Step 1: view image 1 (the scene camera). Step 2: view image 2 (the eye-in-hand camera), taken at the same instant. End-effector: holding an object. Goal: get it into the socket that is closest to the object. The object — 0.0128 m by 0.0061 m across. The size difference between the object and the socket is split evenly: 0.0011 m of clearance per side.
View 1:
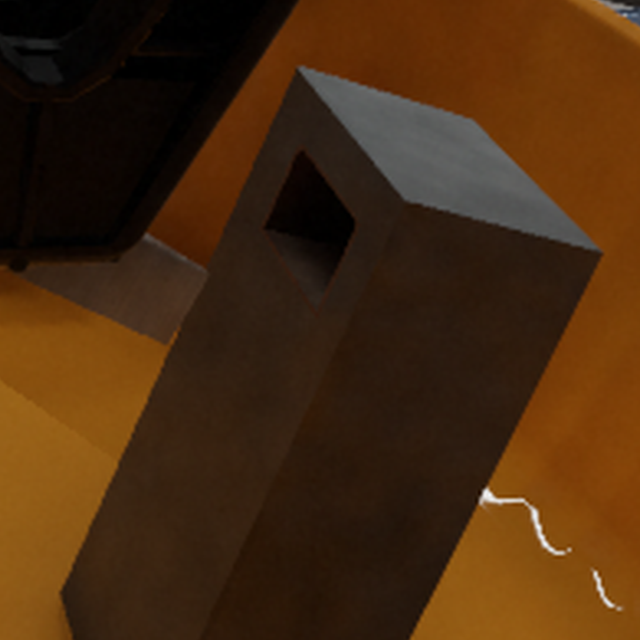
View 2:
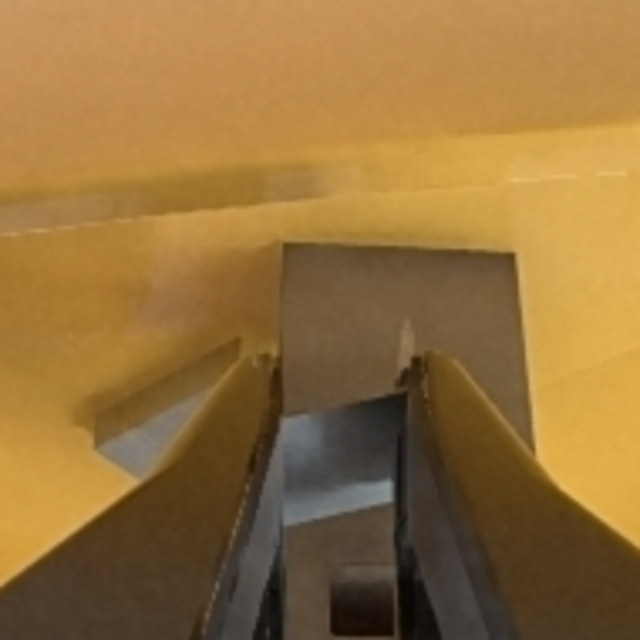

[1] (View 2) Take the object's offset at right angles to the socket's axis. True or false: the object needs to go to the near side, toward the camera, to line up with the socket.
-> True
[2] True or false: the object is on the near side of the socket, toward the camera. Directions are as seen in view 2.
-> False
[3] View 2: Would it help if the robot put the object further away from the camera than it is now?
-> No
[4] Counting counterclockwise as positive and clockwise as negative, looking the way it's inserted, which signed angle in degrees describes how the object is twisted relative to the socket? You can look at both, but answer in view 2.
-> 15°
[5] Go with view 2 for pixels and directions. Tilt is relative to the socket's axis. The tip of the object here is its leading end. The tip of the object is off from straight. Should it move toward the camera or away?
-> toward
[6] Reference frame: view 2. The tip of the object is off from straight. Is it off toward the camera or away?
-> away
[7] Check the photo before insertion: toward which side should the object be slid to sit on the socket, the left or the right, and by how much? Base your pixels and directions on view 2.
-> The right, 8.3 mm
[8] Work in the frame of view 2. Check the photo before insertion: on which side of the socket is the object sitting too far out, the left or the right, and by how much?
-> The left, 8.3 mm
